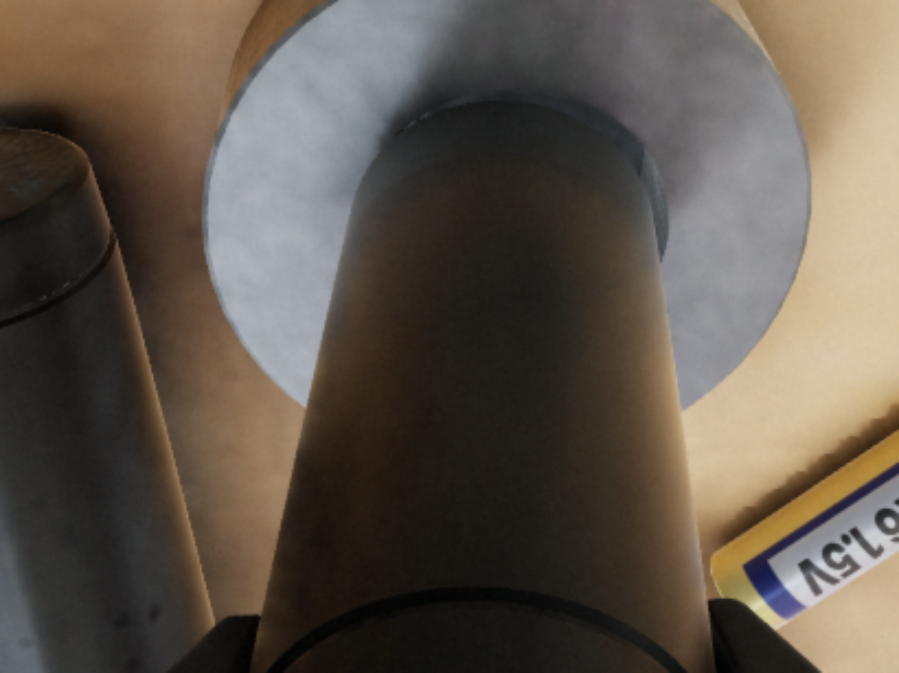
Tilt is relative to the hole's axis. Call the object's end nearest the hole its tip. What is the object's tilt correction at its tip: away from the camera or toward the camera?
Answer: The tip needs 3.8° toward the camera.
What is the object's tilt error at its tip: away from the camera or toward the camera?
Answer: The tip is off by 3.8° away from the camera.
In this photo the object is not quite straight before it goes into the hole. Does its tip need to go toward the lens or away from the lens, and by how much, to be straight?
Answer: Toward the lens, 3.8°
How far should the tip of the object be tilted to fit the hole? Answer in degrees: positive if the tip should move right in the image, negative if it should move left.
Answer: -4.6°
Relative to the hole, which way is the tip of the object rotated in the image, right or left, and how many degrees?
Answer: Right, 4.6 degrees
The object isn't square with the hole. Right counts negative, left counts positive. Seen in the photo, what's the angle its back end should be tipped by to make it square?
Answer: -4.6°
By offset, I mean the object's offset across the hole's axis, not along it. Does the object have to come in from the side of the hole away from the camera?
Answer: No
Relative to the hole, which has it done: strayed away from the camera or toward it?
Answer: toward
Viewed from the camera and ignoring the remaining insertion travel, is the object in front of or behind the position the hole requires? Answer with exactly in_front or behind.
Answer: in_front
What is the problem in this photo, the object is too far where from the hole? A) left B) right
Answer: A
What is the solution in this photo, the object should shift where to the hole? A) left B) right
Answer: B
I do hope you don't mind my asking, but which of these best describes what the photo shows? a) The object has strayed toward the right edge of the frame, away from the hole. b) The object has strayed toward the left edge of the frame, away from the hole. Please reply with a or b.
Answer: b
